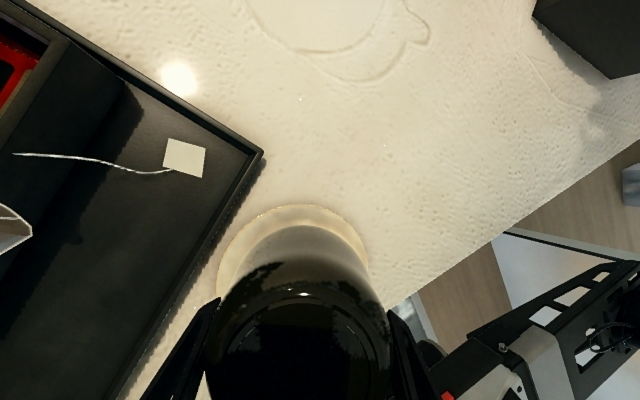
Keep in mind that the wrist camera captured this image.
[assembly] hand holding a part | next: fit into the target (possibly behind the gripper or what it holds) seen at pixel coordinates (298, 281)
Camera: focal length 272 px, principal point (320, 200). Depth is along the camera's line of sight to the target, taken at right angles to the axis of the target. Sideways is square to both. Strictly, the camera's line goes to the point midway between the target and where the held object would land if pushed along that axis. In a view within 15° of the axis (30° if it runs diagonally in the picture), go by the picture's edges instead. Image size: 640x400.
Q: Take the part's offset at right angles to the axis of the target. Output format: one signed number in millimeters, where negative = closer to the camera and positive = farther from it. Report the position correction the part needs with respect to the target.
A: 1.4
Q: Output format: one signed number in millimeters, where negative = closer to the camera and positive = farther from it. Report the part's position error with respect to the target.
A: -1.4
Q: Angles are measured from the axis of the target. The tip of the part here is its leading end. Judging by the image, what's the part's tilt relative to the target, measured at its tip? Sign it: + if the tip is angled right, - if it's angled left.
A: 10°
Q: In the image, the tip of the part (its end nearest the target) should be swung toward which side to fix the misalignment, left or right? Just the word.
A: left
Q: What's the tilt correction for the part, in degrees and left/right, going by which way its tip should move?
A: 10° left
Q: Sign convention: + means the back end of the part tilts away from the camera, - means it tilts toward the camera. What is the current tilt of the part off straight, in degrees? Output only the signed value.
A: -11
